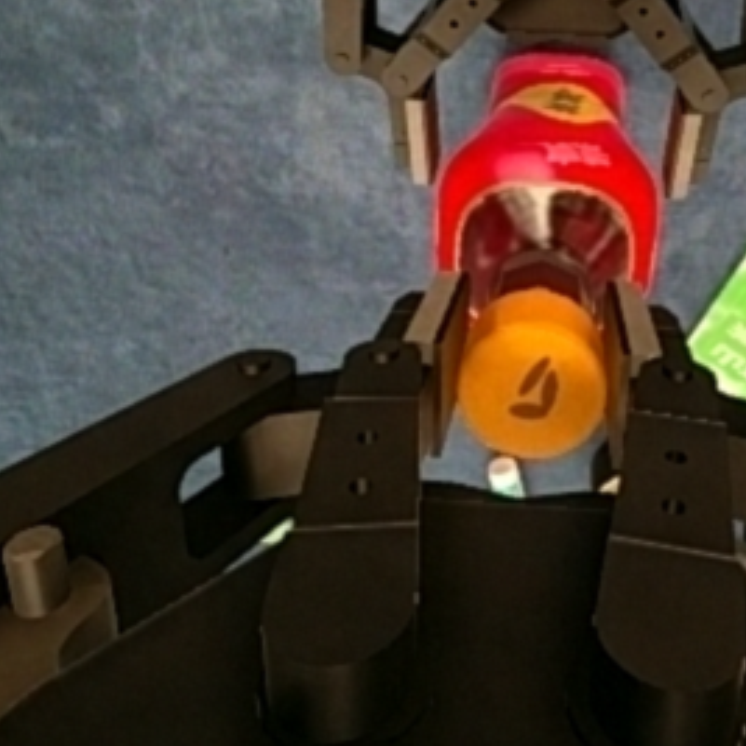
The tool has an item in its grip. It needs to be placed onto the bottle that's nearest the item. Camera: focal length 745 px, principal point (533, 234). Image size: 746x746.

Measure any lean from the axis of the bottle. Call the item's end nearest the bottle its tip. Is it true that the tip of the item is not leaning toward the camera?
Yes
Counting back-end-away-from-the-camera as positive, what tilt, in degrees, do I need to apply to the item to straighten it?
6 degrees
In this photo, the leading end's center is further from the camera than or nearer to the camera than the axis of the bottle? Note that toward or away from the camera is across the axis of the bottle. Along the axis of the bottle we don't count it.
Further
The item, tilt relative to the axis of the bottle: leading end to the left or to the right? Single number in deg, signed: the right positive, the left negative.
-1
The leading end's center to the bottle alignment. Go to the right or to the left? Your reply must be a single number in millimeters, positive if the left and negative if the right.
-0.3
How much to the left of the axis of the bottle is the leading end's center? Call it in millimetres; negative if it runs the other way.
+0.3
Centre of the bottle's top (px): (537, 337)
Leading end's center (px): (534, 354)
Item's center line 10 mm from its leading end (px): (532, 375)
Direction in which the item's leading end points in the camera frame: [0.02, -0.27, 0.96]
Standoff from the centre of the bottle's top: 4.2 mm
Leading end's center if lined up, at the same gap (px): (536, 347)
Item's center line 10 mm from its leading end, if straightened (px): (531, 380)
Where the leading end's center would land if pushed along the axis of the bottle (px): (534, 344)
